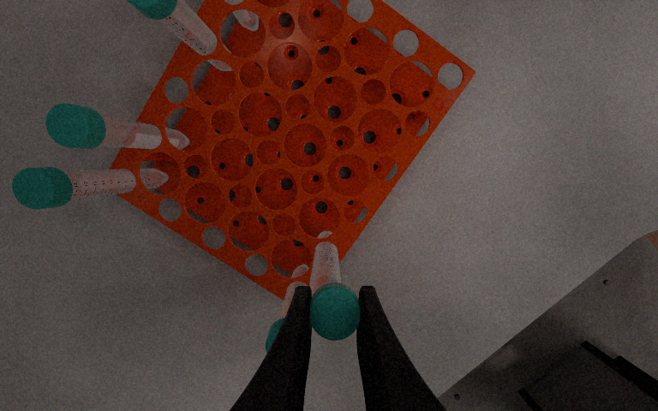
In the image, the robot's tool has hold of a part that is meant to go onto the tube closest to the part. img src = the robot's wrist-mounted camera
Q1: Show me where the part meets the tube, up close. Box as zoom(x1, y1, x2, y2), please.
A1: zoom(270, 230, 390, 350)
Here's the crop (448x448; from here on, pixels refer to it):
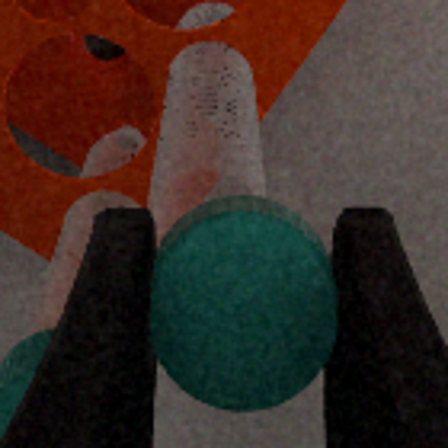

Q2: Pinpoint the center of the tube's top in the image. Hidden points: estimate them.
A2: (206, 223)

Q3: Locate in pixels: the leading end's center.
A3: (241, 290)

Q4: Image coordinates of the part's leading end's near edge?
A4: (242, 193)

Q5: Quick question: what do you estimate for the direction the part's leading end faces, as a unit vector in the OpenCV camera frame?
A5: [0.01, 0.14, 0.99]

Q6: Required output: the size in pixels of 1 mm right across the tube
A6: 7.3

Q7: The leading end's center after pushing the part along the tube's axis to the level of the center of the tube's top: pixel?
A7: (239, 199)

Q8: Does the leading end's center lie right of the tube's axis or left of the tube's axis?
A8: Right

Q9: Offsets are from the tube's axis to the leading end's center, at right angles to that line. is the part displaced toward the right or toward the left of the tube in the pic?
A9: toward the right

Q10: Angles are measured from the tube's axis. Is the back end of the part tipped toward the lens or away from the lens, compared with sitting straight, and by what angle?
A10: Toward the lens, 17°

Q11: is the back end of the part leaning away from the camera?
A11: no

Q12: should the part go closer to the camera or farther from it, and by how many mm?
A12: farther from the camera, 3.5 mm
